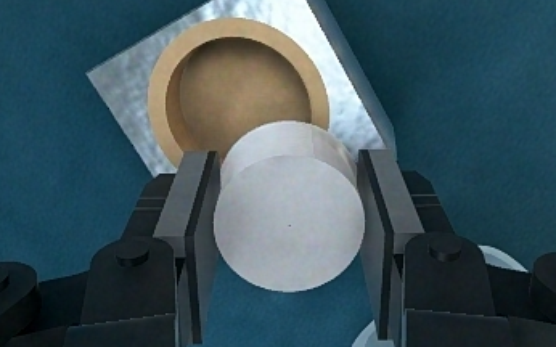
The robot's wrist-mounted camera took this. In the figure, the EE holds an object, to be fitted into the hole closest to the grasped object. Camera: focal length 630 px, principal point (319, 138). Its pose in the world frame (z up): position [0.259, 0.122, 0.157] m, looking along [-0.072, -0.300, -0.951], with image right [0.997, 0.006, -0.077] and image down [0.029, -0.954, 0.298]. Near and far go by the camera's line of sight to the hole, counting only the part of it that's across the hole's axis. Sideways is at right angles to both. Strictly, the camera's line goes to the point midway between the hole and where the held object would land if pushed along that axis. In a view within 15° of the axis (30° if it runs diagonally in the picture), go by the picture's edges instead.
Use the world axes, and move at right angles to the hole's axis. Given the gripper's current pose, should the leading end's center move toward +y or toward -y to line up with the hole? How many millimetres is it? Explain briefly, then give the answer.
Move to the right ≈ -18.5 mm, along [0.90, -0.45, 0.00]
Move away from the viewer ≈ -10.2 mm, along [-0.45, -0.90, 0.00]
y: -18.5 × -0.45 + -10.2 × -0.9 = 17.5 mm
=> 17.5 mm +y

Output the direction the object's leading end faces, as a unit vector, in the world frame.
[-0.12, 0.01, -0.99]

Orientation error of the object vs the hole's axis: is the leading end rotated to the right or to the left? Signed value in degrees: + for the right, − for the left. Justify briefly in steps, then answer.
Leading end at (289, 190)
10 mm back along its center line: (289, 208)
If it were straight, that would be at (284, 207)
The difference has a component of 5.1 px to the right
At about 4.69 px/mm, that's 5.1 / 4.69 = 1.1 mm
Its rear end leans asin(1.1 / 10) = 6° that way, so its leading end points to the left
=> -6

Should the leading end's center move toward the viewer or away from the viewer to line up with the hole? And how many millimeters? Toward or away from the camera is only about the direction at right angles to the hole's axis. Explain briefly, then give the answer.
Leading end at (289, 190), hole at (237, 111)
Gap along the axis ≈ 2.9 mm
Pushed straight in, it lands at (291, 185)
Its miss has a component of 41.8 px away from the viewer
Scale that way ≈ 4.1 px/mm
Offset = 41.8 / 4.1 = 10.2 mm
=> 10.2 mm toward

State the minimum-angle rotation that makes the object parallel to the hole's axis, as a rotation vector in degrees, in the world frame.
[-1, -7, 0]
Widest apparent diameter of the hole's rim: 151 px
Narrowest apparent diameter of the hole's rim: 139 px
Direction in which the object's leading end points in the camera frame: [-0.04, -0.31, 0.95]
